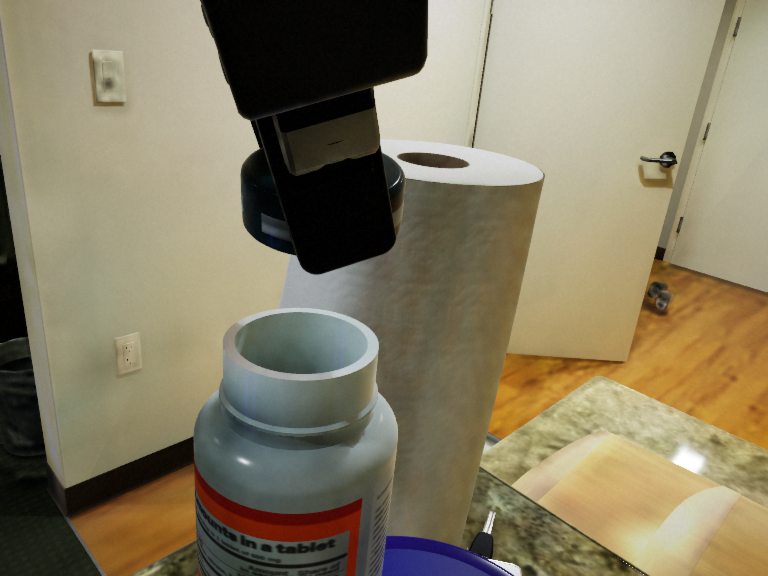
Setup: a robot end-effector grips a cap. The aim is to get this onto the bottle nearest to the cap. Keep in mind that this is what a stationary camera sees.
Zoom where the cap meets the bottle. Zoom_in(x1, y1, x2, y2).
zoom_in(130, 150, 460, 480)
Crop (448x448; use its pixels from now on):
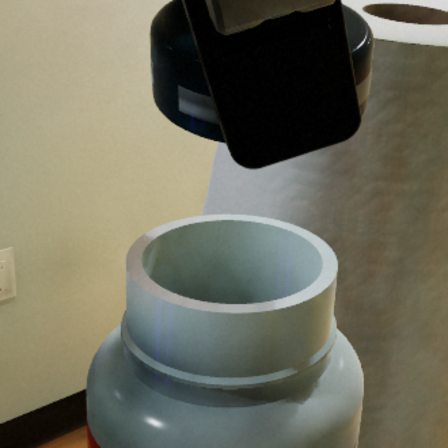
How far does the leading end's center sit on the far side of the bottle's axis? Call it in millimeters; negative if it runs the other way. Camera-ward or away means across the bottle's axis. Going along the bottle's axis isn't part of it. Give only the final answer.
+18.0
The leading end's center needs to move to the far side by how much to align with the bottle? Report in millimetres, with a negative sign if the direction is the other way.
-18.0
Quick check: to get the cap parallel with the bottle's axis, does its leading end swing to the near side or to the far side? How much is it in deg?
10.9° to the near side
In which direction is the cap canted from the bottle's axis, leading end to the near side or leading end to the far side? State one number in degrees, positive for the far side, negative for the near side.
+10.9
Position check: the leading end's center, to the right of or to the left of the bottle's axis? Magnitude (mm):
3.5 mm right
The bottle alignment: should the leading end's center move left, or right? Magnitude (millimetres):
3.5 mm left
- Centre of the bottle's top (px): x=233, y=257
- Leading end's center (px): x=261, y=93
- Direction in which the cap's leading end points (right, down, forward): [-0.09, 0.83, 0.55]
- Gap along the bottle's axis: 24.4 mm
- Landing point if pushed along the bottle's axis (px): x=255, y=215
